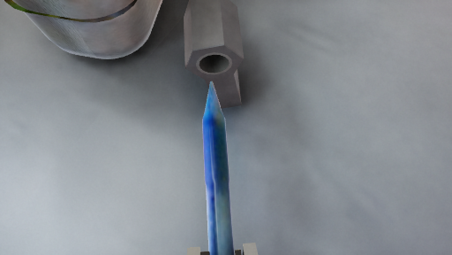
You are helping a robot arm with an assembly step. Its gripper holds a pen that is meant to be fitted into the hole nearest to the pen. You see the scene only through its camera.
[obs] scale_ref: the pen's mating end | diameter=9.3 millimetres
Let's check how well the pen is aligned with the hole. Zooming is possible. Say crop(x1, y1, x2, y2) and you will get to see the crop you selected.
crop(120, 0, 270, 150)
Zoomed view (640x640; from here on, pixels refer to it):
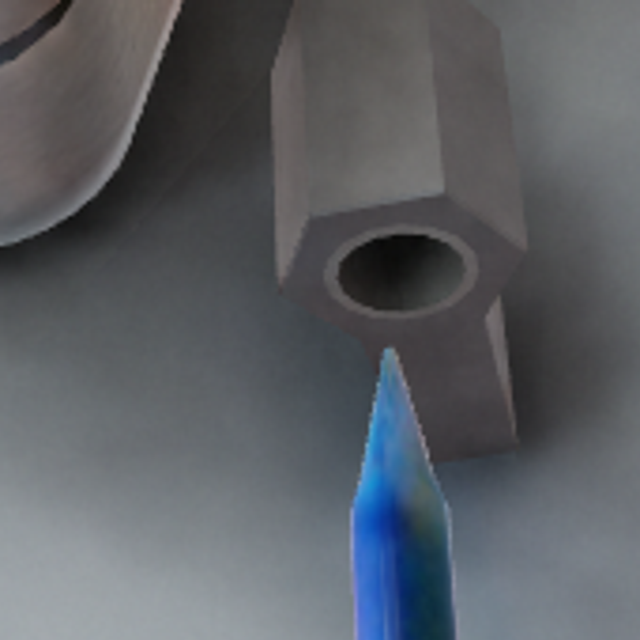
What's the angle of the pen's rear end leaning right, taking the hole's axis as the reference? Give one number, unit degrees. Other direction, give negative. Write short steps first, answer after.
Leading end at (389, 350)
30 mm back along its center line: (408, 625)
If it were straight, that would be at (409, 624)
The difference has a component of 1.3 px left
At about 10.77 px/mm, that's 1.3 / 10.77 = 0.1 mm
Its rear end leans asin(0.1 / 30) = 0° that way
Answer: 0
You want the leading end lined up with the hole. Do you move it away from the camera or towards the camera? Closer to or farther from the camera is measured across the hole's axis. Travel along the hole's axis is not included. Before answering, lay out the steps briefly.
Leading end at (389, 350), hole at (401, 274)
Gap along the axis ≈ 11.0 mm
Pushed straight in, it lands at (383, 261)
Its miss has a component of 14.1 px towards the camera
Scale that way ≈ 5.75 px/mm
Offset = 14.1 / 5.75 = 2.5 mm
Answer: Away
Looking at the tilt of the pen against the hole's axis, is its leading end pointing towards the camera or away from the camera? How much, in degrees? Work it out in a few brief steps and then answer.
Leading end at (389, 350)
30 mm back along its center line: (408, 625)
If it were straight, that would be at (409, 624)
The difference has a component of 0.9 px away from the camera
At about 4.01 px/mm, that's 0.9 / 4.01 = 0.2 mm
Its rear end leans asin(0.2 / 30) = 0° that way
Answer: 0°
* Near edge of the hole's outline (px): (398, 233)
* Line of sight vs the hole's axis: 54°
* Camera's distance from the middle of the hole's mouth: 14.8 cm
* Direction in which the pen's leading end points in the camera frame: [-0.08, -0.91, 0.41]
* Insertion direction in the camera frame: [-0.08, -0.90, 0.42]
